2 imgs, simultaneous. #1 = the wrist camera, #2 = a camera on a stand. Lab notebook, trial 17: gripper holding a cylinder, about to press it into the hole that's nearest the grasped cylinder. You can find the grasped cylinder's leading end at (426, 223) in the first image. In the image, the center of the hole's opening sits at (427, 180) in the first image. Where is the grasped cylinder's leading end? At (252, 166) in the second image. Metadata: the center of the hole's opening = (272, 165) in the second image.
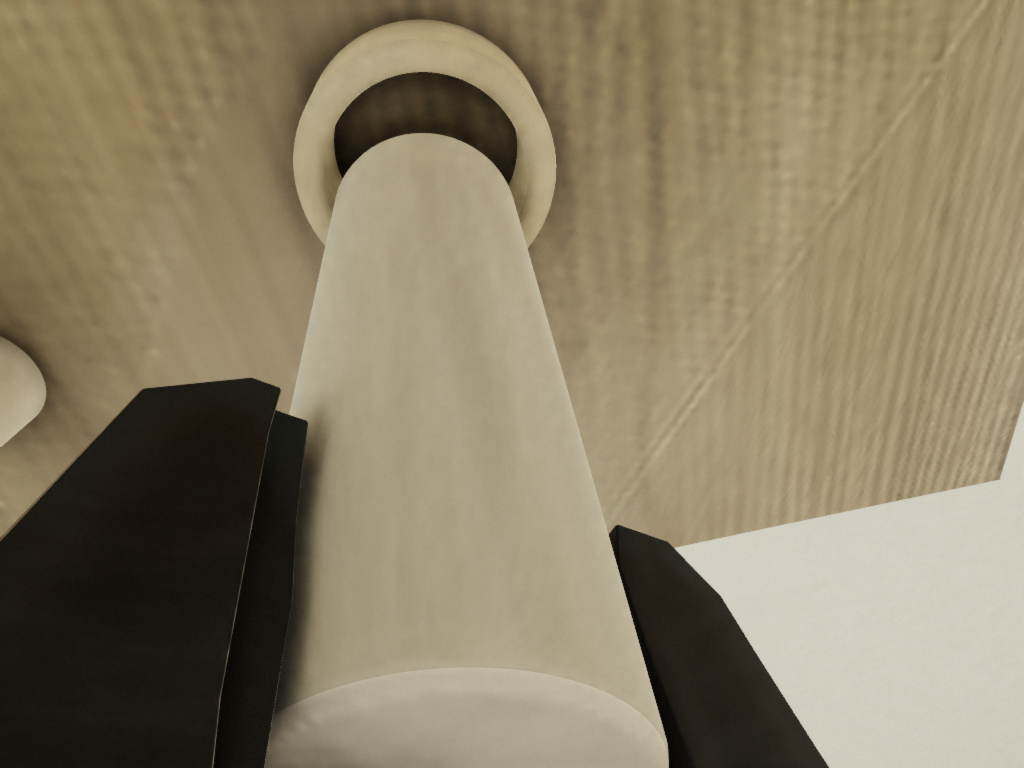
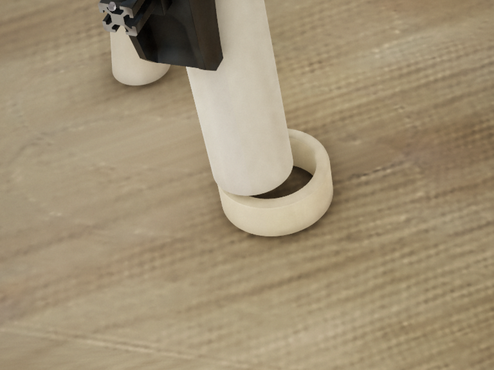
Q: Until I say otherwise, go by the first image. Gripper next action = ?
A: Move the cylinder 0.0069 m toward the viewer. Then guide it straight in.
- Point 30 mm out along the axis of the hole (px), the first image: (429, 264)
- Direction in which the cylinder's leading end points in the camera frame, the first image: [-0.09, -0.59, 0.81]
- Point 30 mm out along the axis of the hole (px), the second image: (261, 103)
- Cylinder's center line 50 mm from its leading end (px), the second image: (230, 60)
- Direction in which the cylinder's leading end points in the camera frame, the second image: [0.15, 0.70, 0.69]
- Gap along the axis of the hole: 0.0006 m
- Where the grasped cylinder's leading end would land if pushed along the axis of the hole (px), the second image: (253, 168)
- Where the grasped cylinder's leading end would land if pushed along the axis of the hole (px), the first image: (426, 222)
